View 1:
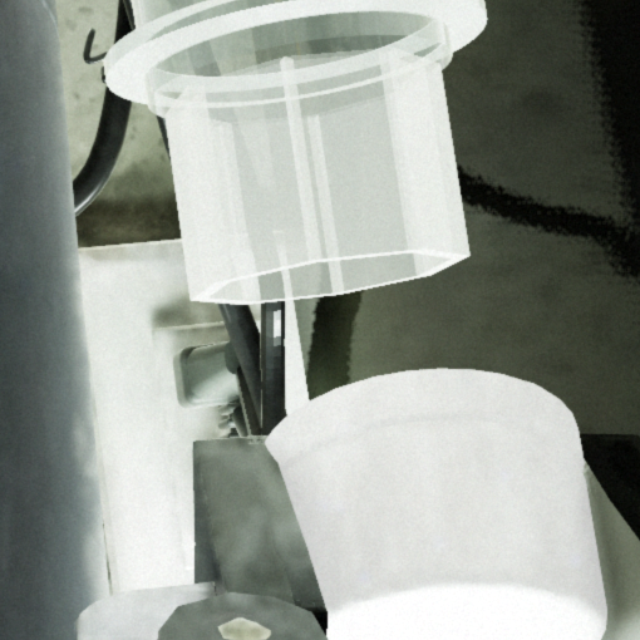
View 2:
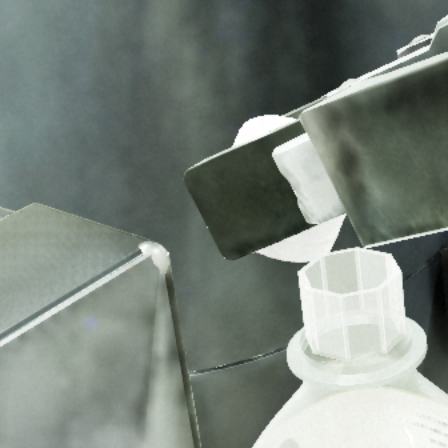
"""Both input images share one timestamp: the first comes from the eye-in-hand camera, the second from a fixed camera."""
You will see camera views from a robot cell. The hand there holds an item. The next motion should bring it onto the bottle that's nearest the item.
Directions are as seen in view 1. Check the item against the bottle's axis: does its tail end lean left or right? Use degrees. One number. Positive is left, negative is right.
+1

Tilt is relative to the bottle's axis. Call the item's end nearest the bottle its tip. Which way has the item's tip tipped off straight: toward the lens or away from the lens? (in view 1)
Away from the lens, by 27°.

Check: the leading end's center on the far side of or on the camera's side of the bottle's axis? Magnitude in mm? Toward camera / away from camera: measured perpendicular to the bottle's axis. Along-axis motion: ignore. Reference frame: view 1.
far side, 15.2 mm

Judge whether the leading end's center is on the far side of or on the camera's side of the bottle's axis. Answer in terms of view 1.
far side
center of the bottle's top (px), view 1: (328,279)
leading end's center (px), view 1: (416,452)
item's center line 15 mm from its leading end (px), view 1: (436,599)
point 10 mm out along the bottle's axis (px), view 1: (345,394)
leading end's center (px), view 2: (271,222)
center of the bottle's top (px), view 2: (349,271)
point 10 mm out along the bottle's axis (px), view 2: (345,232)
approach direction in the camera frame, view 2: [0.07, 0.91, 0.41]
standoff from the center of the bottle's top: 15.2 mm
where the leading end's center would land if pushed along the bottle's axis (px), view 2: (278,281)
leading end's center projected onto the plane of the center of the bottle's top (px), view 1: (392,290)
